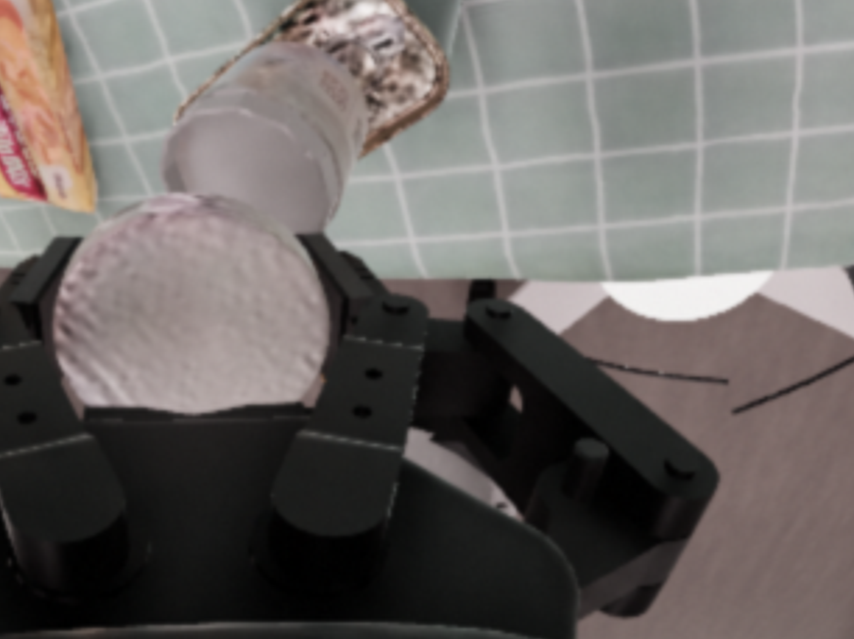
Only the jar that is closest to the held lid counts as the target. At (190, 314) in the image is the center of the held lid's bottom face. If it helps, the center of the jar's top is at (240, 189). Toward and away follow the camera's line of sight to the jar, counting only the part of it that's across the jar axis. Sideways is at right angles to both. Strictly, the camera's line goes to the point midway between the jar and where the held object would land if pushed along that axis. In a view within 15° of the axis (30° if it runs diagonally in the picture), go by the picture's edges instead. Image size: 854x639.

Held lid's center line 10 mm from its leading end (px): (191, 340)
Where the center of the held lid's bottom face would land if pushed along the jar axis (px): (267, 194)
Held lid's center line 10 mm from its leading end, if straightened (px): (169, 347)

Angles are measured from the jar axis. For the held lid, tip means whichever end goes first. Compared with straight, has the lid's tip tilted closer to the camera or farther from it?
Farther from the camera.

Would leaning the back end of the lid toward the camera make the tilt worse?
Yes

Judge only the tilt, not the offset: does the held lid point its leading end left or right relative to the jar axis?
Left

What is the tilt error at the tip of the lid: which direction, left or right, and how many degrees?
Left, 16°

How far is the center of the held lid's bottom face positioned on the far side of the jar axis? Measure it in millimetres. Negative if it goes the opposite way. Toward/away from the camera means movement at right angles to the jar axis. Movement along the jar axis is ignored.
-3.6
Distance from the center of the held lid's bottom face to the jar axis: 7.4 mm
